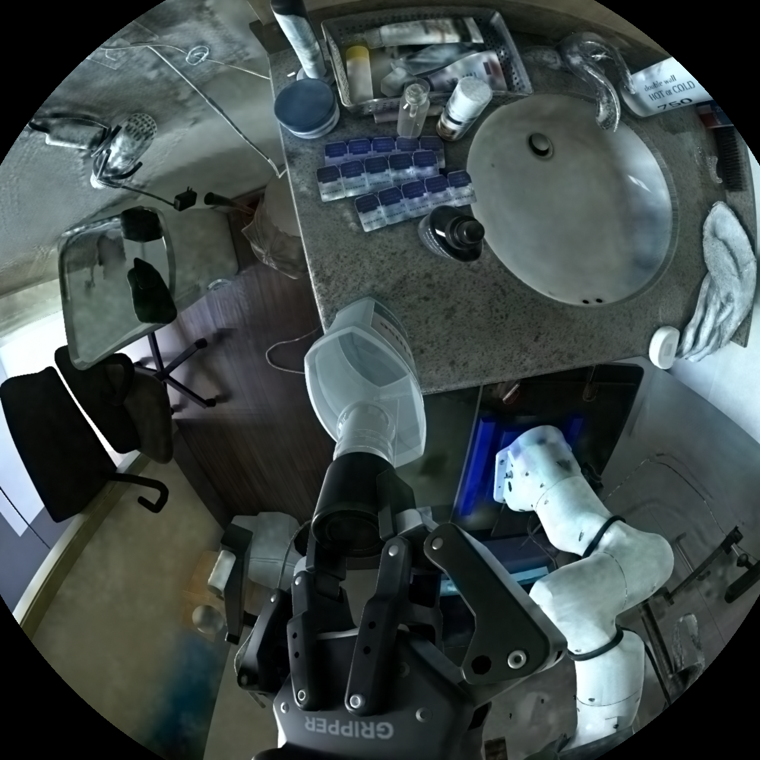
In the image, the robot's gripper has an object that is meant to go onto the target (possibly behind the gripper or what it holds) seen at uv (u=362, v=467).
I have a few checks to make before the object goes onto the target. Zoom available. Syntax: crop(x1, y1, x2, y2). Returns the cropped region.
crop(300, 400, 460, 560)
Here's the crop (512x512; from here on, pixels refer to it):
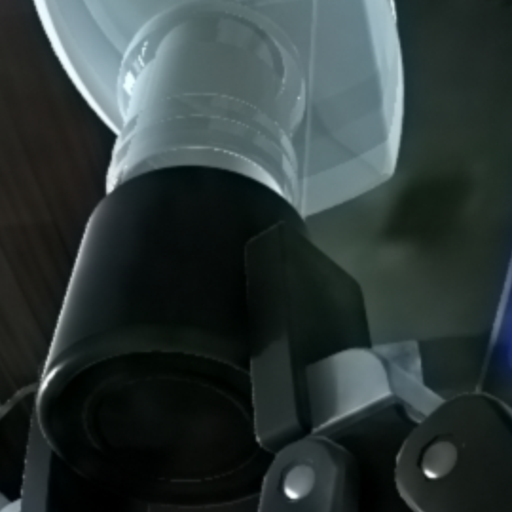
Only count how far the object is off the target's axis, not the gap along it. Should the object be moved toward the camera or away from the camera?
toward the camera
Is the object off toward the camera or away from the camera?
away from the camera
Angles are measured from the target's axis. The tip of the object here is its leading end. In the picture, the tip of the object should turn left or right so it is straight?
left
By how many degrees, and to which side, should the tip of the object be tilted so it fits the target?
2° to the left
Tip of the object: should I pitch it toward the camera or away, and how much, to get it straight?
Toward, 4°
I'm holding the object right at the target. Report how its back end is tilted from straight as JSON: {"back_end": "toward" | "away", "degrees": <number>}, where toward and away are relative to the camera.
{"back_end": "toward", "degrees": 4}
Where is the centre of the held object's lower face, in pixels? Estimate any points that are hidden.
(198, 257)
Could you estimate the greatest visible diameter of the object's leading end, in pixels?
231 px
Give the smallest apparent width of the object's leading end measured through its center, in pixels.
173 px
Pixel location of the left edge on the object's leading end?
(83, 241)
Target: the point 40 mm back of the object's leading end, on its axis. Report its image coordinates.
(174, 431)
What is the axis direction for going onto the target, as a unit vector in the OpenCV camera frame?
[0.02, -0.43, 0.90]
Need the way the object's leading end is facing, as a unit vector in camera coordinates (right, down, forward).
[0.04, -0.37, 0.93]
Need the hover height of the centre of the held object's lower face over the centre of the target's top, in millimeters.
9.3 mm
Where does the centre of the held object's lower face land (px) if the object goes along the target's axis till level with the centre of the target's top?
(202, 222)
